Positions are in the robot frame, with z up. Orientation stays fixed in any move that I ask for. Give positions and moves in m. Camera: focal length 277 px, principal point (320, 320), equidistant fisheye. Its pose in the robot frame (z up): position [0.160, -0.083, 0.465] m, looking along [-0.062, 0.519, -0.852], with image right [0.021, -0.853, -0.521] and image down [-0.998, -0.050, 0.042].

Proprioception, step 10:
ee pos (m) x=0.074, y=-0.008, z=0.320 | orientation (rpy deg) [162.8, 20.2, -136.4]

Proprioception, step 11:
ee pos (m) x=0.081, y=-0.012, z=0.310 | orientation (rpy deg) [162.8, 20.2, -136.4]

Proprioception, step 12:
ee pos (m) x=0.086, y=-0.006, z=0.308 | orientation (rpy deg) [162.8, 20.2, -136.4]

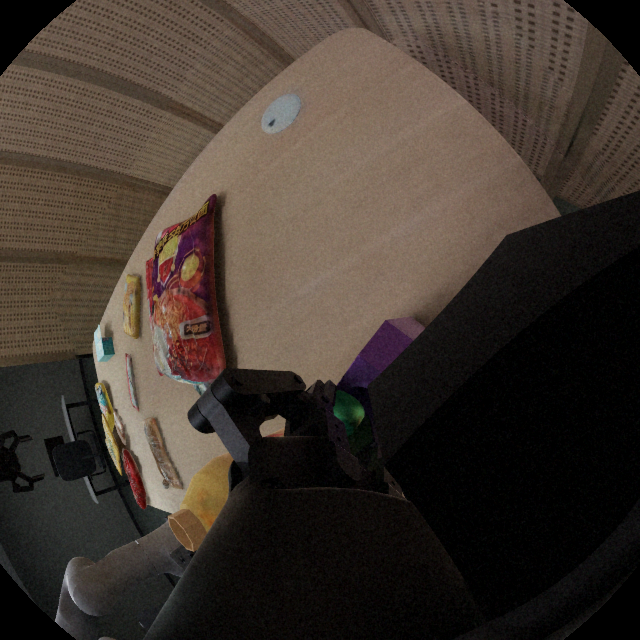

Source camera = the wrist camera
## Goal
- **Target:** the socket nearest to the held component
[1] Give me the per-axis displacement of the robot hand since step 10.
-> x=0.012, y=0.002, z=-0.012

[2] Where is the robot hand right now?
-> x=0.086, y=-0.006, z=0.308
